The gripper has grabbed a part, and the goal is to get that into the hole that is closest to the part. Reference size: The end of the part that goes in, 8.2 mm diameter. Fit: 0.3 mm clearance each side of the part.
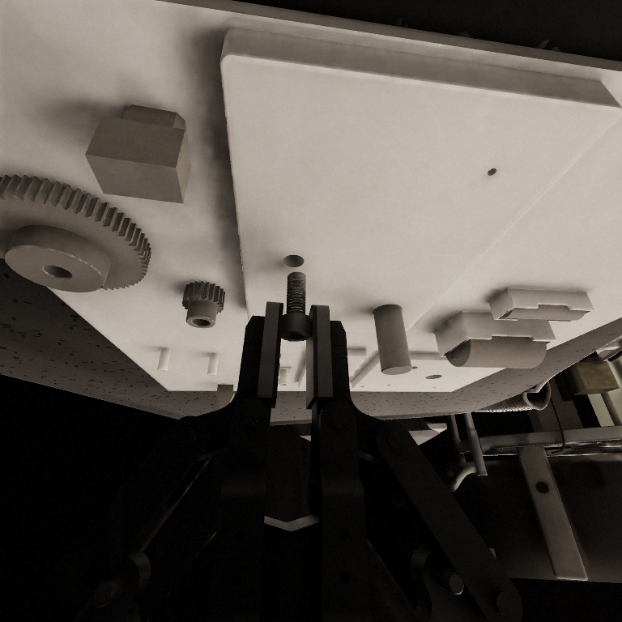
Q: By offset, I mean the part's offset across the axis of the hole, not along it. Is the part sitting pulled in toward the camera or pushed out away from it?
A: Pushed out away from the camera, 3.1 mm.

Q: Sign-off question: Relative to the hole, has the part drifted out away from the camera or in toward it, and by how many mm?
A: Out away from the camera, 3.1 mm

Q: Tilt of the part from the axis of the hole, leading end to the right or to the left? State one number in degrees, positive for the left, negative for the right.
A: -1

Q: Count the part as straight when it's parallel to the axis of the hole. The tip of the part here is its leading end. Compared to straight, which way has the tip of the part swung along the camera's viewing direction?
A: Toward the camera

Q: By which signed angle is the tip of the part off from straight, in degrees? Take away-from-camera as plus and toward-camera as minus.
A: -3°

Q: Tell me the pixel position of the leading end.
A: (296, 276)

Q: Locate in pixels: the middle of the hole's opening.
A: (293, 261)

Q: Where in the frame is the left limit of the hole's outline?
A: (283, 261)

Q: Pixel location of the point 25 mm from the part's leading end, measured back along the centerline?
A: (295, 329)

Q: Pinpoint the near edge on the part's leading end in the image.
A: (296, 271)

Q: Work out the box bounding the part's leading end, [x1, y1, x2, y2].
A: [287, 271, 306, 280]

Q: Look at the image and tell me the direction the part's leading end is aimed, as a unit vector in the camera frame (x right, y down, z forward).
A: [0.00, -0.91, 0.41]

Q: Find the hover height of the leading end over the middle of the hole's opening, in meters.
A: 0.0057 m

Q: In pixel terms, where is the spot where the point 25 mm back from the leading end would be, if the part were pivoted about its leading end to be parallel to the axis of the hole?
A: (297, 328)

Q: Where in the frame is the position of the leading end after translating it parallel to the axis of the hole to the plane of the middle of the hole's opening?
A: (296, 265)

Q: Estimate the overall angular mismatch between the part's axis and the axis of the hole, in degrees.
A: 3°
